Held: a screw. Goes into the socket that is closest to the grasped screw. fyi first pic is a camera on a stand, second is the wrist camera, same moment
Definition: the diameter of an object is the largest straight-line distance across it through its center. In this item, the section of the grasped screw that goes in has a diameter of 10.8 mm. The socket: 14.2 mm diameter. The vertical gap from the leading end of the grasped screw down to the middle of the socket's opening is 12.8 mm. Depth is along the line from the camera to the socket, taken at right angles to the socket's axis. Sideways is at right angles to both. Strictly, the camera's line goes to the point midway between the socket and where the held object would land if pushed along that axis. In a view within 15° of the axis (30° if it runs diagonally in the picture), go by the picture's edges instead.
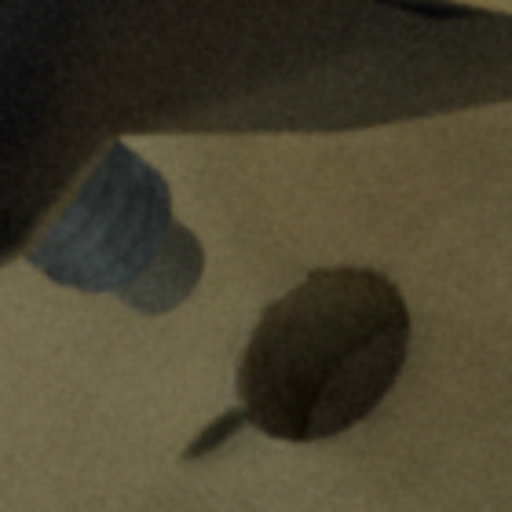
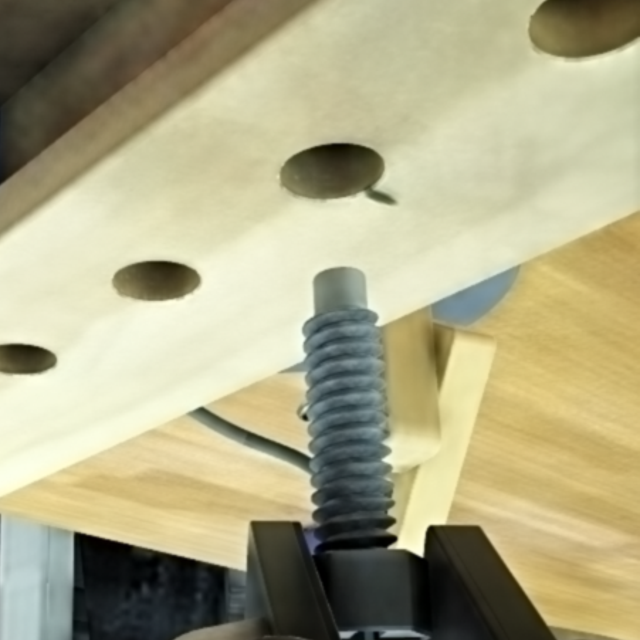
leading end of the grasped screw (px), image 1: (167, 275)
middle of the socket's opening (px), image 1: (322, 352)
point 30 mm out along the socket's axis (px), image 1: (110, 159)
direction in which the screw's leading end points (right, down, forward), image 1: [0.61, 0.44, 0.66]
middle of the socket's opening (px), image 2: (332, 173)
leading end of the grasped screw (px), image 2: (338, 275)
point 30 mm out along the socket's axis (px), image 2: (343, 371)
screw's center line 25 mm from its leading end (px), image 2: (349, 446)
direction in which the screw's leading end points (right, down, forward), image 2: [-0.01, -0.97, 0.25]
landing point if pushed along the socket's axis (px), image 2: (334, 196)
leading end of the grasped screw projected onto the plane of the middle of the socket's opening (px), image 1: (256, 355)
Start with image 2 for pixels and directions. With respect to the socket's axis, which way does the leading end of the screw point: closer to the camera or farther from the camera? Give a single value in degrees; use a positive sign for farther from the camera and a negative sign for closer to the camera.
-4
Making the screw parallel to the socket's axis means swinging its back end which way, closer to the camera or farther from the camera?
closer
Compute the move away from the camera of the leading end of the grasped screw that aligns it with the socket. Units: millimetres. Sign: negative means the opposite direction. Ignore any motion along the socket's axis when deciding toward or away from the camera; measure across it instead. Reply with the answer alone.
-6
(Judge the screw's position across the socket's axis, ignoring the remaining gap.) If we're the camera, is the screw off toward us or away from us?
away from us
